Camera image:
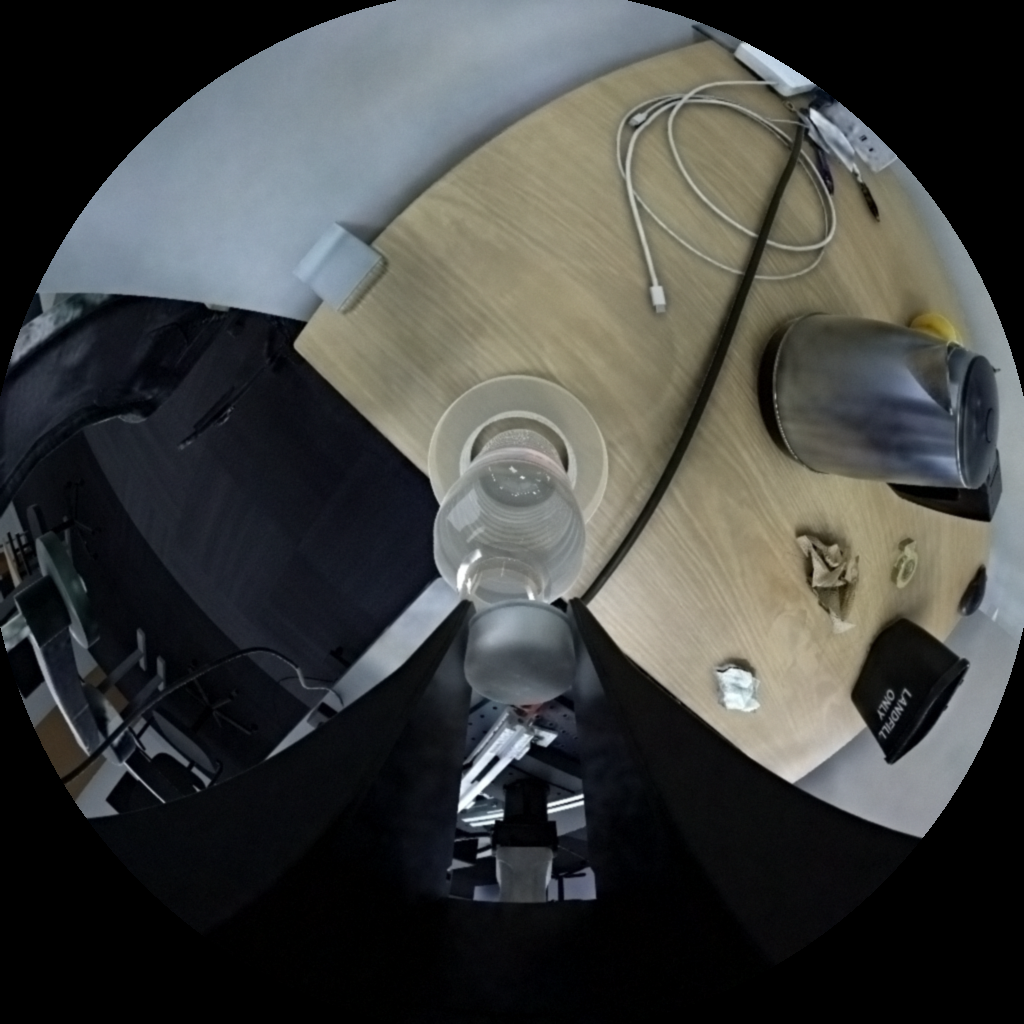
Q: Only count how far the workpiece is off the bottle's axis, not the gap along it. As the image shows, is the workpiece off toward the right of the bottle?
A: Yes
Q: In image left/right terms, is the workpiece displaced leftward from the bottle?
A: No
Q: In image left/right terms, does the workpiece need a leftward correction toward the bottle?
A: Yes
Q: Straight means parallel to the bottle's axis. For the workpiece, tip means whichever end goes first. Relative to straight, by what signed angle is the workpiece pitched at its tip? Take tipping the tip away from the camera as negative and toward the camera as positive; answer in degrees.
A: +8°
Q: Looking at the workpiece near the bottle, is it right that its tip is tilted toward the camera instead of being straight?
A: Yes
